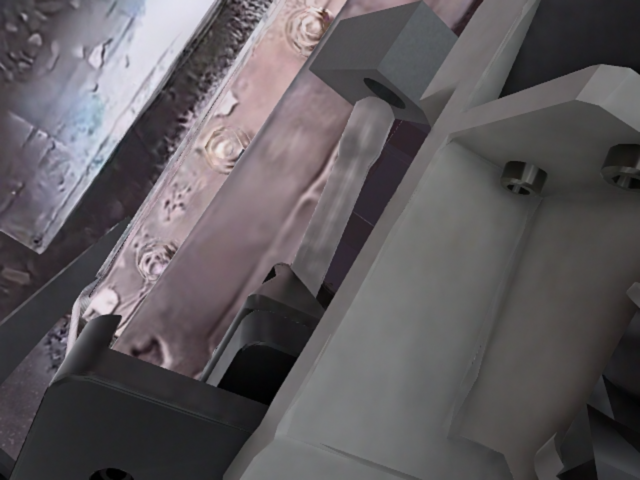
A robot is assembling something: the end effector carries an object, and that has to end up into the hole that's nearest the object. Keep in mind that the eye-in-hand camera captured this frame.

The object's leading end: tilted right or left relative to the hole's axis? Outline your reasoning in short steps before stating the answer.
Leading end at x=377, y=104
50 mm back along its center line: x=324, y=232
If it were straight, that would be at x=299, y=221
The difference has a component of 26.2 px right
At about 2.85 px/mm, that's 26.2 / 2.85 = 9.2 mm
Its rear end leans asin(9.2 / 50) = 11° that way, so its leading end points left
So: left
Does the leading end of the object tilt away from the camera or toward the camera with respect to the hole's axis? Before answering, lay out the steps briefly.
If it were straight, the object would be seen about 78° from end-on
It's seen about 65° from end-on
Its rear end leans 78 - 65 = 13° toward the camera, so its leading end points away from the camera
So: away
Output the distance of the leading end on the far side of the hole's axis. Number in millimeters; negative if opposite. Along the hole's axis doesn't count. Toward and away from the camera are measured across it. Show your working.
Leading end at x=377, y=104, hole at x=384, y=93
Gap along the axis ≈ 3.4 mm
Pushed straight in, it lands at x=383, y=96
Its miss has a component of 2.8 px away from the camera
Scale that way ≈ 0.69 px/mm
Offset = 2.8 / 0.69 = 4.1 mm
So: 4.1
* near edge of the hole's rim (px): x=388, y=88
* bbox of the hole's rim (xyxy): [363, 77, 406, 108]
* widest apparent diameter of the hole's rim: 51 px
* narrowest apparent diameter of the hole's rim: 12 px
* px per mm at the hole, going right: 2.9
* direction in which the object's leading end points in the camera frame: [0.38, -0.91, 0.15]
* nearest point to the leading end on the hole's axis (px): x=378, y=101
